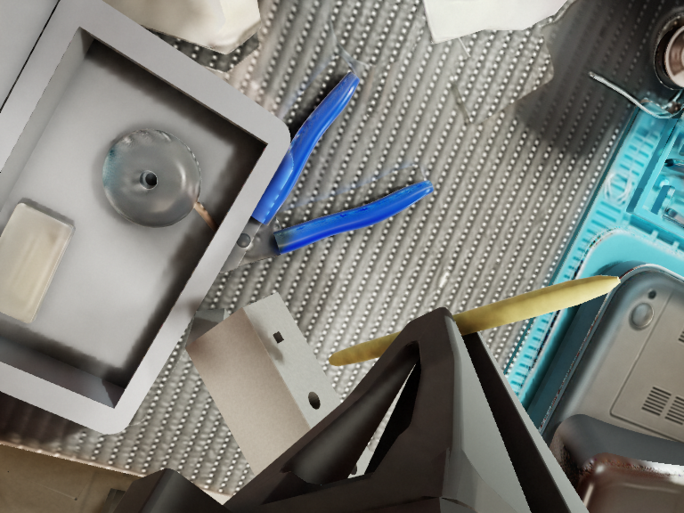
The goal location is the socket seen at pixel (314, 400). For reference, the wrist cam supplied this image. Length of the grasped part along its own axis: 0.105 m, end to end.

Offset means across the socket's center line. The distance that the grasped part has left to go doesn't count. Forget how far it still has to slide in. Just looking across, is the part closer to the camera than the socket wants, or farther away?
closer
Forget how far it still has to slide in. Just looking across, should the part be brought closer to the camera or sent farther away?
farther away
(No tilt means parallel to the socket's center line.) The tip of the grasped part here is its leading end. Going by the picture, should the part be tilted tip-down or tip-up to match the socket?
tip-down
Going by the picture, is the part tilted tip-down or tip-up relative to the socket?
tip-up
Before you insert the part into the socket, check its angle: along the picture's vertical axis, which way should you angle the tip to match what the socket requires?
Down
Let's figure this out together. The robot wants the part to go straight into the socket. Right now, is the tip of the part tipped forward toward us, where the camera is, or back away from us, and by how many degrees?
Back away from us, 12 degrees.
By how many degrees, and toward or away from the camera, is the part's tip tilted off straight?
12 degrees, away from the camera.
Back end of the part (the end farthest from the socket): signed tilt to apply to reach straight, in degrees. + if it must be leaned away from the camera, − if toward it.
12°
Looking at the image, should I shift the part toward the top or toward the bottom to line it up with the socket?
Shift it toward the bottom of the image.
